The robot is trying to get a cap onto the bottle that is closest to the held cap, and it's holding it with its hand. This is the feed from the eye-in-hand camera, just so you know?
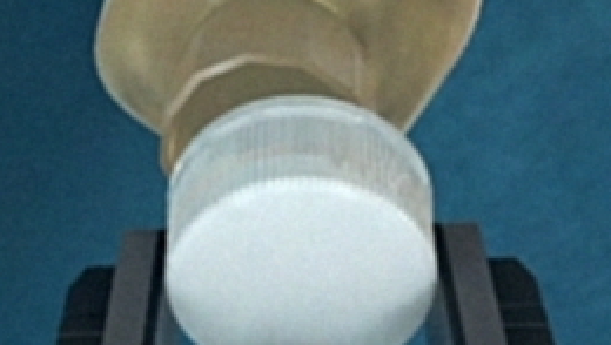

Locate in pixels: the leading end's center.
[299, 203]
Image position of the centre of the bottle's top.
[267, 151]
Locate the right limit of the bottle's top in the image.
[375, 163]
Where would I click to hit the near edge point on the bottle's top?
[276, 54]
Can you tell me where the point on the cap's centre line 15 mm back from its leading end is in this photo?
[300, 272]
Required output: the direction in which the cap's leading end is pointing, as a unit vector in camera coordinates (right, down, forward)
[0.01, -0.56, 0.83]
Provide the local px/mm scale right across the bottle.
6.8
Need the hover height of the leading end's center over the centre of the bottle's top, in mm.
7.6 mm
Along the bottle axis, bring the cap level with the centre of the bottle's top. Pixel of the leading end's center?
[301, 176]
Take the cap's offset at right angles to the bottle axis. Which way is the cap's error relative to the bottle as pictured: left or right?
Right
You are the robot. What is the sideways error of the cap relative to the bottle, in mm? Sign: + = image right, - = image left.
+5.5 mm
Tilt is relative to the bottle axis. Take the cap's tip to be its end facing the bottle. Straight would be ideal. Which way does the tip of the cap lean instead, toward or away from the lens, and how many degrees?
Toward the lens, 5°
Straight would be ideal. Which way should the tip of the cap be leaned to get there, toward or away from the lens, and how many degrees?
Away from the lens, 5°
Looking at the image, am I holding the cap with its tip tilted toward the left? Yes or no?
Yes
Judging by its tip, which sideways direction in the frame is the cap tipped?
Left
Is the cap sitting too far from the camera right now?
Yes
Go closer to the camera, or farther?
Closer.
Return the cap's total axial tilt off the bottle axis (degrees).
6 deg
